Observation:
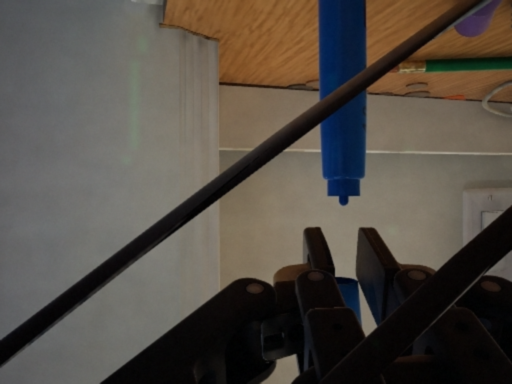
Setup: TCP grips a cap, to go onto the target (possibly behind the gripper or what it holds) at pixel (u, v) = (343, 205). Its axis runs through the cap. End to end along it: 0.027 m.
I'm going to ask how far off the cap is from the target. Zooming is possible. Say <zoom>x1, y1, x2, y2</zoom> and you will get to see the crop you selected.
<zoom>270, 150, 410, 290</zoom>
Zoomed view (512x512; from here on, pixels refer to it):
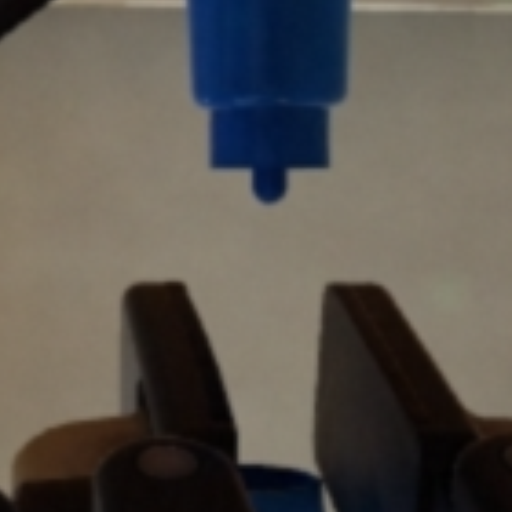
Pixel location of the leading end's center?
(253, 477)
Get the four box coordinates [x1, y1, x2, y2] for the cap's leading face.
[185, 463, 323, 492]
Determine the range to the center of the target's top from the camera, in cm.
16.4 cm
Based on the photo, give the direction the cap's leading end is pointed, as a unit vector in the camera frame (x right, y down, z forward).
[-0.01, -1.00, 0.00]
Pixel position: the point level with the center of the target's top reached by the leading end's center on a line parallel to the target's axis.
(251, 200)
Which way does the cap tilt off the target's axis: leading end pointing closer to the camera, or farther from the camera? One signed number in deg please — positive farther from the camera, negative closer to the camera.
0
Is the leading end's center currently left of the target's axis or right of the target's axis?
left
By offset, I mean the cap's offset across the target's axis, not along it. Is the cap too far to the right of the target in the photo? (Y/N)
N
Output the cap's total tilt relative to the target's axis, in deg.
0°
